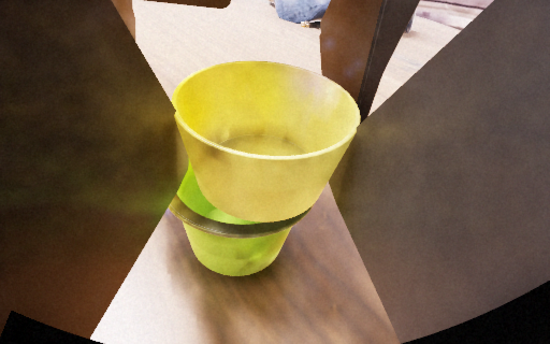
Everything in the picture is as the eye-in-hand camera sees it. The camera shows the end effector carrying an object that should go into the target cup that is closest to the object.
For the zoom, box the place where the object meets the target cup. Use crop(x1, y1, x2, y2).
crop(100, 0, 400, 300)
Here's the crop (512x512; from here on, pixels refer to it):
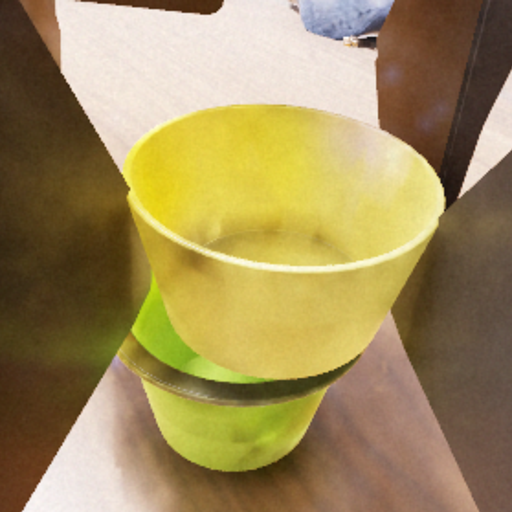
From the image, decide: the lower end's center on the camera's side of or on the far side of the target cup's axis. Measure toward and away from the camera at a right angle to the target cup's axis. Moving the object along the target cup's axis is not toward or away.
camera's side
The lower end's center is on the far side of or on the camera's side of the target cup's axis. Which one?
camera's side
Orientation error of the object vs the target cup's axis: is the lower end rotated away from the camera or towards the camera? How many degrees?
4° away
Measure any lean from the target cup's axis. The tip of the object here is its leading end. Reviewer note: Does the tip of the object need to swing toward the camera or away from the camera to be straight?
The tip needs to swing 4° toward the camera.
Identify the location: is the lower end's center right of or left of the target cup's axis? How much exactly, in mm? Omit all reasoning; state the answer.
6.8 mm right
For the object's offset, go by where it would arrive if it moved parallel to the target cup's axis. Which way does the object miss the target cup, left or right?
right
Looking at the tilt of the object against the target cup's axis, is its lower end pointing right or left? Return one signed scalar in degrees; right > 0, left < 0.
+1
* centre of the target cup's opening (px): (241, 295)
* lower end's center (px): (275, 295)
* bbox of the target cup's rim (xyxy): [124, 234, 352, 380]
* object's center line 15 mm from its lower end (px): (281, 233)
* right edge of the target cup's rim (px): (352, 305)
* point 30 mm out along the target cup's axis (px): (250, 164)
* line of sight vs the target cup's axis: 51°
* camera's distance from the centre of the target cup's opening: 11.2 cm
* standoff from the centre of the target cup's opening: 5.0 mm
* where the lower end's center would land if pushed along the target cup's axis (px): (273, 313)
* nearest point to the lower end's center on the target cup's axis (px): (243, 277)
